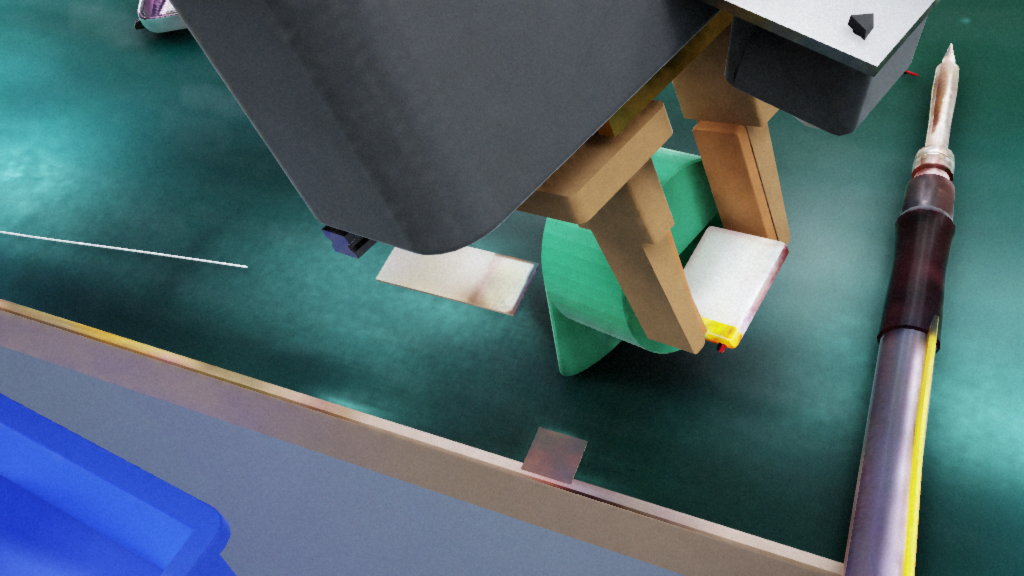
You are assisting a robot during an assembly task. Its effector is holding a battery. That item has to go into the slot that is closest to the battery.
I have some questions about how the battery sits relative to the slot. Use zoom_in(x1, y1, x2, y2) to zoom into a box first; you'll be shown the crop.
zoom_in(580, 150, 790, 360)
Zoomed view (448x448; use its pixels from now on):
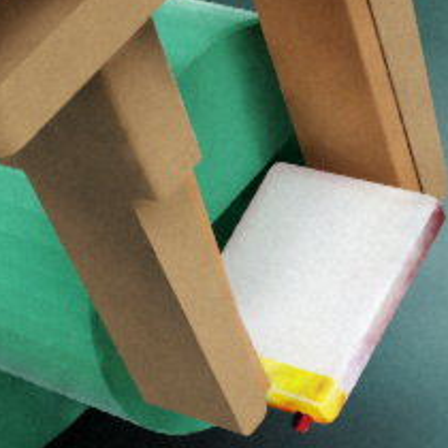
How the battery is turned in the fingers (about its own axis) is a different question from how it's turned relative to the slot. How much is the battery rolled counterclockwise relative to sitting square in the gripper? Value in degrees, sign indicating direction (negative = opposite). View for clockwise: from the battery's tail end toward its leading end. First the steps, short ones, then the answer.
Across its leading end, its midline runs from (162, 366) to (277, 165)
Square in the fingers, that would run from (150, 345) to (287, 188)
So it's rolled about 17° counterclockwise
=> 17
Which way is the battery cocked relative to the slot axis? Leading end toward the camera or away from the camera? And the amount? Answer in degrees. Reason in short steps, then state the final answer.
If it were straight, the battery would be seen about 57° from end-on
It's seen about 57° from end-on
Its tail end leans 57 - 57 = 0°
=> 0°
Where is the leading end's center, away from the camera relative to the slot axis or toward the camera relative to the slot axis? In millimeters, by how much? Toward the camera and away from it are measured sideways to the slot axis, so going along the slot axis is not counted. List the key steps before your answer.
Leading end at (220, 265), slot at (234, 231)
Gap along the axis ≈ 0.5 mm
Pushed straight in, it lands at (217, 263)
Its miss has a component of 6.4 px toward the camera
Scale that way ≈ 4.95 px/mm
Offset = 6.4 / 4.95 = 1.3 mm
=> 1.3 mm toward
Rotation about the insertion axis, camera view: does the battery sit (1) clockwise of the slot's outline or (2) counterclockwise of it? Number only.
2
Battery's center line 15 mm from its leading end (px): (334, 300)
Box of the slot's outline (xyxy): [150, 130, 313, 336]
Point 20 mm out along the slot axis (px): (386, 278)
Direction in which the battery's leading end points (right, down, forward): [-0.70, -0.26, 0.67]
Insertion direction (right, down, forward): [-0.69, -0.27, 0.68]
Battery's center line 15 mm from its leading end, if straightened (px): (332, 301)
